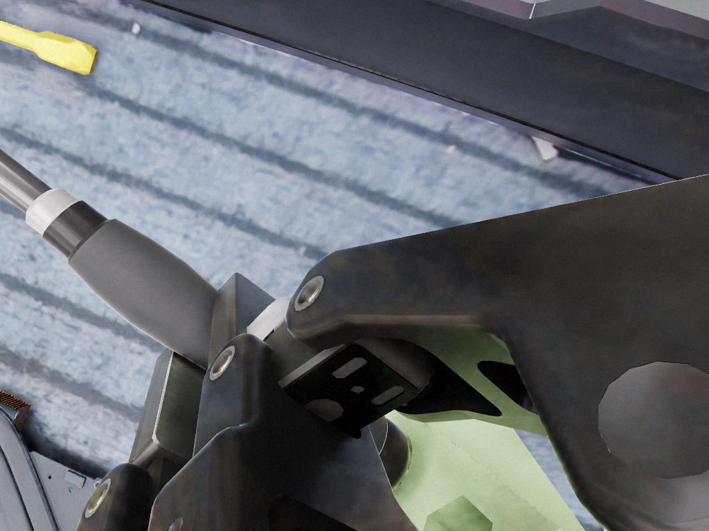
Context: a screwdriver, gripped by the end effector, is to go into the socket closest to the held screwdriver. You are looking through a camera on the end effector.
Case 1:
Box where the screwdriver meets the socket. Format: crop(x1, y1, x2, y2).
crop(290, 341, 480, 531)
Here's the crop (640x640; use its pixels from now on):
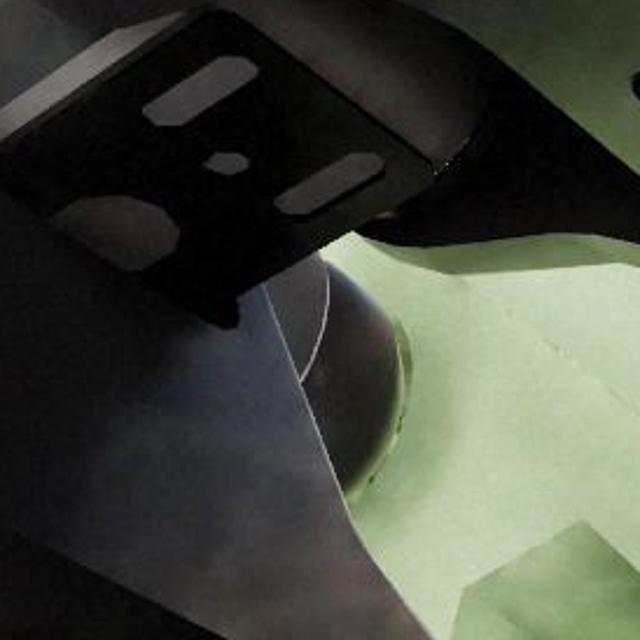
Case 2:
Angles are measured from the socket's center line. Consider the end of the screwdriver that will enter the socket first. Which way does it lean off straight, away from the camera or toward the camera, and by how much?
Toward the camera, 3°
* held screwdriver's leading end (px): [346, 435]
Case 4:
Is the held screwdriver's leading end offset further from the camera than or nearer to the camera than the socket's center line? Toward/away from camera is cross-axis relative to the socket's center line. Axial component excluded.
nearer
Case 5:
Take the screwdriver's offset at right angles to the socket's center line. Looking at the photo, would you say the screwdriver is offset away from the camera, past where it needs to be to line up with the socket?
No
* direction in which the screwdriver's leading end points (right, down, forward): [0.71, 0.65, 0.27]
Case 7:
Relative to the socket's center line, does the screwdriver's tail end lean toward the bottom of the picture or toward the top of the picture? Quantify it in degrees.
0°
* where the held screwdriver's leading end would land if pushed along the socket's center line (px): [362, 447]
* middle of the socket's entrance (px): [316, 415]
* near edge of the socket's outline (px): [383, 465]
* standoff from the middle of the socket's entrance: 2 mm
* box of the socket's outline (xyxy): [227, 300, 413, 543]
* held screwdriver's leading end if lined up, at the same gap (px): [301, 403]
